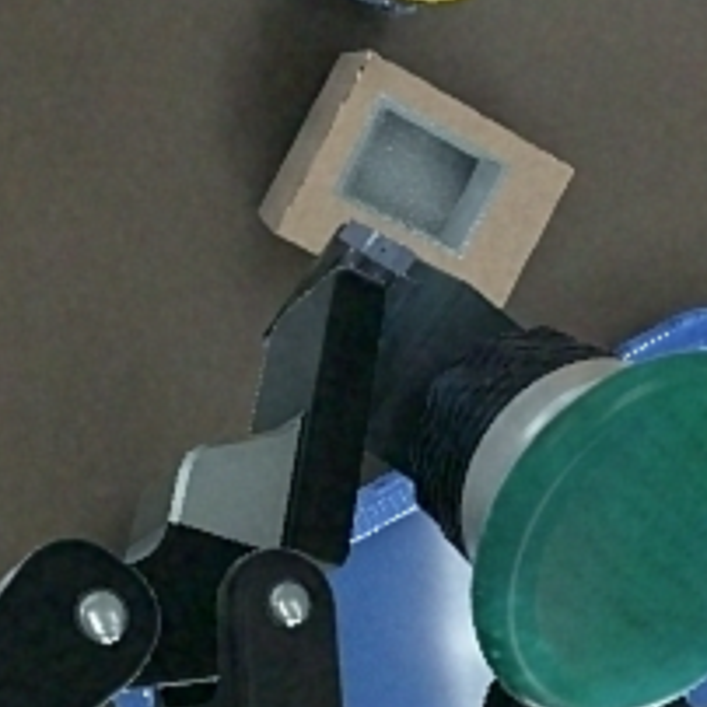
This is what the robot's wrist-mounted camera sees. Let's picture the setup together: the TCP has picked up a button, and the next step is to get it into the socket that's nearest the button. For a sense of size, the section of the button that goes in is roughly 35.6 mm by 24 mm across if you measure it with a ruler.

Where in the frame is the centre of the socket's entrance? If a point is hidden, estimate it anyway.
(421,178)
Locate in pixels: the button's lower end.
(381,337)
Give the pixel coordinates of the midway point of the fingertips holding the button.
(454,355)
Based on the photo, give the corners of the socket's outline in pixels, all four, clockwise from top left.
(385,100), (503,166), (457,252), (337,191)
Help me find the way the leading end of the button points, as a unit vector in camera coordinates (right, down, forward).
[-0.43, -0.25, 0.87]
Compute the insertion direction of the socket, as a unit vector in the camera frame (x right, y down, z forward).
[-0.34, -0.24, 0.91]
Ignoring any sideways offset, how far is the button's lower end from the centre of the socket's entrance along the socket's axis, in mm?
Unclear from this far: probably 83 to 109 mm. A closer look would settle it.
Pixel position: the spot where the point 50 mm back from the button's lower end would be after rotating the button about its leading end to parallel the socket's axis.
(490,456)
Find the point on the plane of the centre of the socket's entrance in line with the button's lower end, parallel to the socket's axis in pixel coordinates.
(286,232)
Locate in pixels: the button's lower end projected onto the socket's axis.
(593,246)
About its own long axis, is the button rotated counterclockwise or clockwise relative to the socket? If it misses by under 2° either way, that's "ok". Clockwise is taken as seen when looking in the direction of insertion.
Clockwise
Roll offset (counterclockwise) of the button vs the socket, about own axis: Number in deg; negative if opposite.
-11.4
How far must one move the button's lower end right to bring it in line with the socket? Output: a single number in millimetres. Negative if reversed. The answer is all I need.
+38
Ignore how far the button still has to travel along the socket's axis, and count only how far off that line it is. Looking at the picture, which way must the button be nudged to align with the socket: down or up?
Up
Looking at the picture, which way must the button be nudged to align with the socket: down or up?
Up
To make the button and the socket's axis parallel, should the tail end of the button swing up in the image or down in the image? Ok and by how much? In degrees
Up, 0.7°
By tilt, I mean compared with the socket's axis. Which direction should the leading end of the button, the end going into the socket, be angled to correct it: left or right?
right
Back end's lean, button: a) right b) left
a
